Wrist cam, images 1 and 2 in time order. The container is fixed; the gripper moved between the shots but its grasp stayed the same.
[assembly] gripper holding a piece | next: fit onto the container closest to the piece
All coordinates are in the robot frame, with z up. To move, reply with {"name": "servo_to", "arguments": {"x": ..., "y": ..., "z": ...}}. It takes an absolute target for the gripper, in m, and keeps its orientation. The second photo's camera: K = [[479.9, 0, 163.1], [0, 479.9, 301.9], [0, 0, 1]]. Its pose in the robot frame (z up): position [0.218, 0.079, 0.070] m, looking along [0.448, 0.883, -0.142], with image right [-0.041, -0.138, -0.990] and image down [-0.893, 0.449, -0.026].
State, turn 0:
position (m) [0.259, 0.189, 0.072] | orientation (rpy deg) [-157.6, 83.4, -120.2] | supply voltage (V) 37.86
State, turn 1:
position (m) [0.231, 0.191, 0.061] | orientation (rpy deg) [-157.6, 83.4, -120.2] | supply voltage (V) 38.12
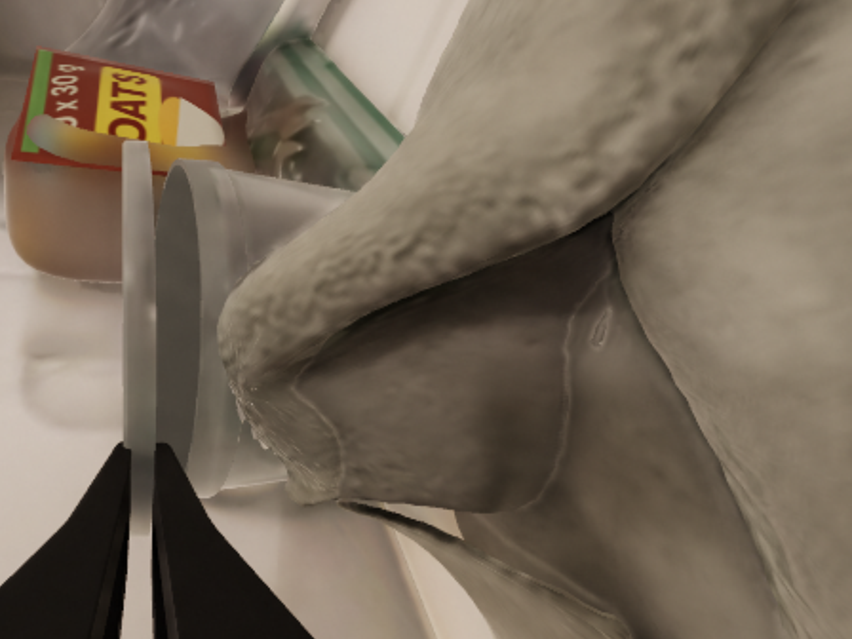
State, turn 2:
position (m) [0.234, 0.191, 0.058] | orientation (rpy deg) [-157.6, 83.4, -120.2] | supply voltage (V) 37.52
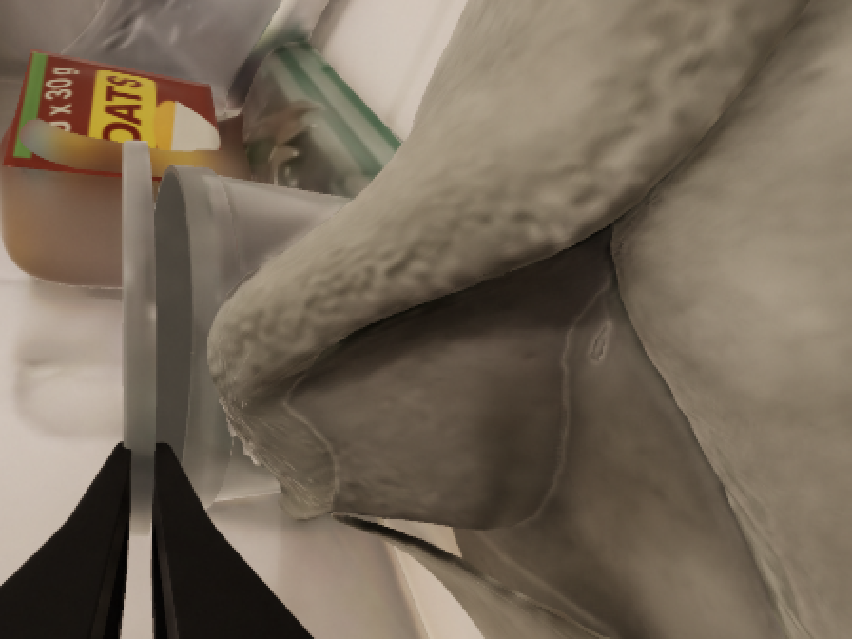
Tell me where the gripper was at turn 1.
[0.231, 0.191, 0.061]
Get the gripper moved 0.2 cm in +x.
{"name": "servo_to", "arguments": {"x": 0.236, "y": 0.191, "z": 0.058}}
